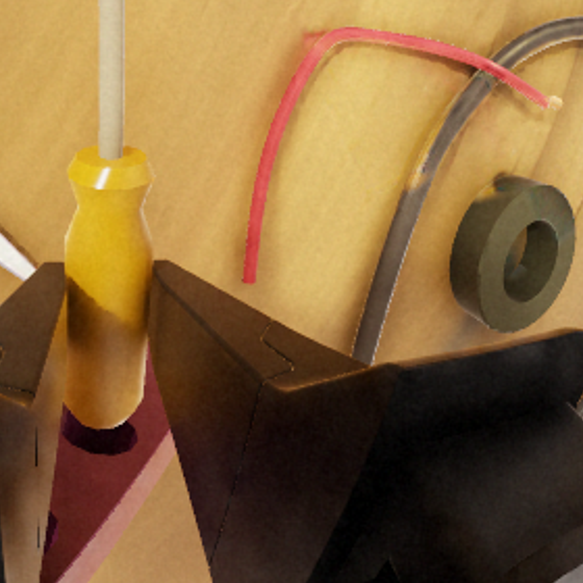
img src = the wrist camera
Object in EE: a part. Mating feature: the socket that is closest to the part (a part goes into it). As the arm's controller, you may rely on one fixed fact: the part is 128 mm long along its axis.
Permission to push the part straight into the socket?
No. Swing the part's tail end 9° to the right and 13° away from the viewer, pivoting on its leading end. Shift the part 8.4 mm away from the viewer. Then push it straight in.
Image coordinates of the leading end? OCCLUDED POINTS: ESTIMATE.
(100, 413)
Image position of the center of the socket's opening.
(98, 430)
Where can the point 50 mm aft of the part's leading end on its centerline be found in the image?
(110, 200)
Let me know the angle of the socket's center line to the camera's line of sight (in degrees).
56°
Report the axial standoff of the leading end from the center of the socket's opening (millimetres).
10.3 mm
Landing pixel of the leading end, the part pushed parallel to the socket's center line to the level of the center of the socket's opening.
(90, 449)
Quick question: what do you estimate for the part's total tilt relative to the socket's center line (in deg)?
15°
